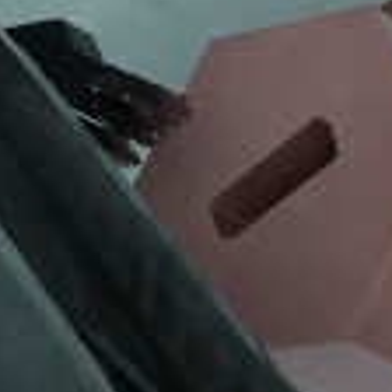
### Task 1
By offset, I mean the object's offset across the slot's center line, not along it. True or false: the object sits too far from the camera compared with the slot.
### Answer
True
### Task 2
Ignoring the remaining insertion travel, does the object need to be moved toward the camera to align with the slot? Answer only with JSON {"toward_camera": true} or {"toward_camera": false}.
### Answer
{"toward_camera": true}
